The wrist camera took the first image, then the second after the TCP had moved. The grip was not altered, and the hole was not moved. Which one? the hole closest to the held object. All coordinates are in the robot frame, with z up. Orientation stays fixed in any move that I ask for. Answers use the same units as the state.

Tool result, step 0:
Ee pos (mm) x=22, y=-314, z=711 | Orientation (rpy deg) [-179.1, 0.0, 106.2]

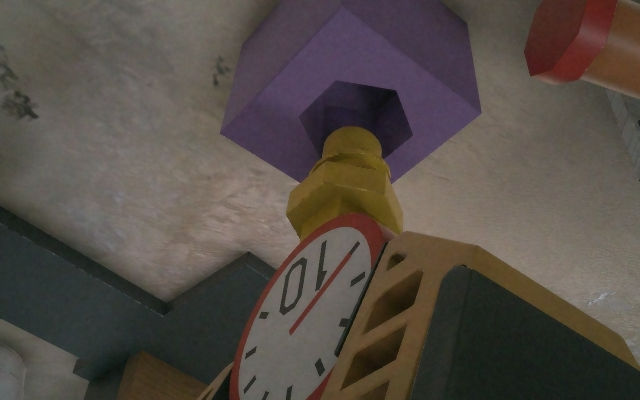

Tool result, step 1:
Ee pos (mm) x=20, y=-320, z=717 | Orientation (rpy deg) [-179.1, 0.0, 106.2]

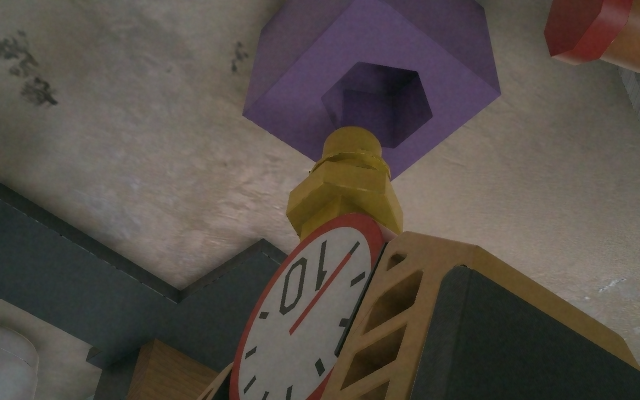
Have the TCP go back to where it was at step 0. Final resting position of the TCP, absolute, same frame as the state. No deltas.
x=22, y=-314, z=711
